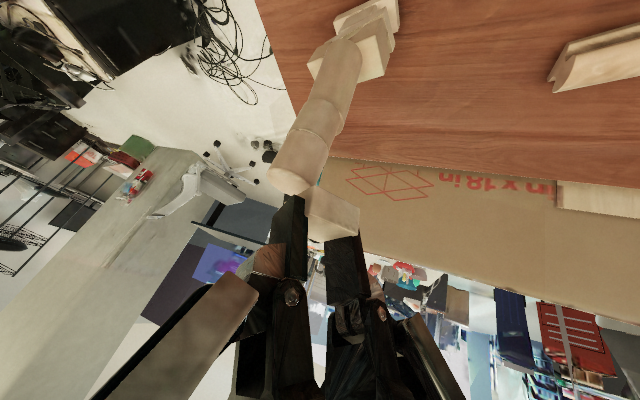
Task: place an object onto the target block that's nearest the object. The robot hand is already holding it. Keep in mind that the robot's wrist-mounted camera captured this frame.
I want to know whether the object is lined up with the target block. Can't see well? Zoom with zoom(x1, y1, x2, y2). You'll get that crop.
zoom(180, 110, 410, 340)
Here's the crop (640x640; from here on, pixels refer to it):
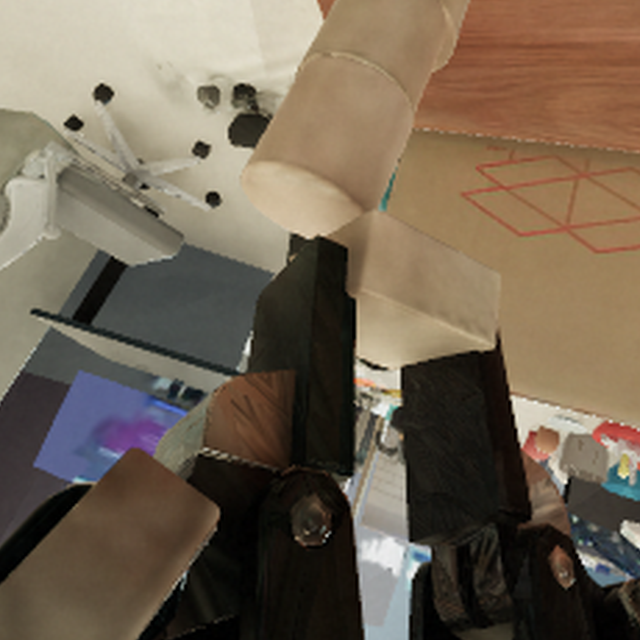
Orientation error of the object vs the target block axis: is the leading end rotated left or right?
left
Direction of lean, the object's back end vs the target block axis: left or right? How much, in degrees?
9° right
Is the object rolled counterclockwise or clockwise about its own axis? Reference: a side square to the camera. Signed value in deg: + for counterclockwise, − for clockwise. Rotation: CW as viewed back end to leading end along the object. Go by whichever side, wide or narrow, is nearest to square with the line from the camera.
-33
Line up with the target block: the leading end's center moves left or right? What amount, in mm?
20 mm left
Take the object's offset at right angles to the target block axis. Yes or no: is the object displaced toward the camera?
Yes
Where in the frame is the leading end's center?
(391, 263)
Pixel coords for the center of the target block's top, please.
(303, 208)
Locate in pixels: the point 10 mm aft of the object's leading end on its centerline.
(383, 312)
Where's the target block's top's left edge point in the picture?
(238, 180)
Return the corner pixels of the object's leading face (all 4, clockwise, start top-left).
(289, 255), (374, 203), (503, 272), (403, 306)
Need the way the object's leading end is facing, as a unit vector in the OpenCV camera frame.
[0.16, -0.87, 0.46]
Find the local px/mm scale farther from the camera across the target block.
2.2
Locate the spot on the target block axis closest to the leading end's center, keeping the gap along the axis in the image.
(288, 239)
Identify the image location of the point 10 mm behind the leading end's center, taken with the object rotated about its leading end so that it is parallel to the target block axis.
(374, 310)
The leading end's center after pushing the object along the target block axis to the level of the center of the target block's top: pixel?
(404, 229)
